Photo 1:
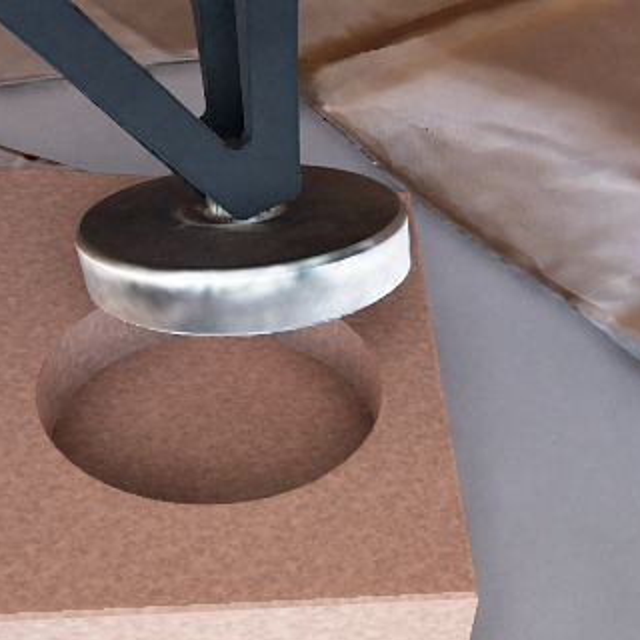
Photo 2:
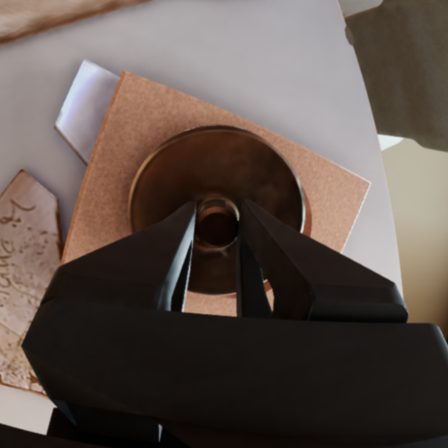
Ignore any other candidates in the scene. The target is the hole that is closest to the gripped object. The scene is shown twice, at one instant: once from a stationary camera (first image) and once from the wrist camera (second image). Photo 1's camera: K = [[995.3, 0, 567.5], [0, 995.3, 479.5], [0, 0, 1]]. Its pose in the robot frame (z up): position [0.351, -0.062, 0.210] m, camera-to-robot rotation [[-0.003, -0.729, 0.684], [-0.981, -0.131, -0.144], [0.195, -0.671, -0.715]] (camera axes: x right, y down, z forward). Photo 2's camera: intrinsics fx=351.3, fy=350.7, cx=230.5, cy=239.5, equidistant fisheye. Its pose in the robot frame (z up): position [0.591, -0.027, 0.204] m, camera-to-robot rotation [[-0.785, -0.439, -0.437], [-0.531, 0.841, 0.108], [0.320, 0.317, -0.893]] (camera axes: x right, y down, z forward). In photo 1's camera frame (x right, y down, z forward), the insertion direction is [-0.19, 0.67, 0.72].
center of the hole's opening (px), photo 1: (217, 381)
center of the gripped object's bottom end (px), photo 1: (255, 270)
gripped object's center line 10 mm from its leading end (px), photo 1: (248, 227)
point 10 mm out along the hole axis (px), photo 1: (214, 345)
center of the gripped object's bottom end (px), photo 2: (216, 207)
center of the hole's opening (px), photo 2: (248, 233)
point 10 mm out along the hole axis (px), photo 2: (257, 239)
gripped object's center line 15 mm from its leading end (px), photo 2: (216, 218)
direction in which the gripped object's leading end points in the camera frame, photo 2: [-0.05, -0.35, 0.93]
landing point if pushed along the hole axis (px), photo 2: (209, 201)
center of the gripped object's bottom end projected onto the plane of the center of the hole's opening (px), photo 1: (257, 311)
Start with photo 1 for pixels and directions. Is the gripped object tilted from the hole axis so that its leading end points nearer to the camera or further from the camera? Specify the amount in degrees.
15° nearer
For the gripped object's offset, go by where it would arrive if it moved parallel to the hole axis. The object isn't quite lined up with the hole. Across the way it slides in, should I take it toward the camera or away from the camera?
toward
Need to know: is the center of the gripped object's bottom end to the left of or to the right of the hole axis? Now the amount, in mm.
9 mm right
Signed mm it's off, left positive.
-9 mm
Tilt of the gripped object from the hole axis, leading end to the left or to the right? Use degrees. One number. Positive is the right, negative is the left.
6
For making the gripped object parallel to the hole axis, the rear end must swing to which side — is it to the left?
no
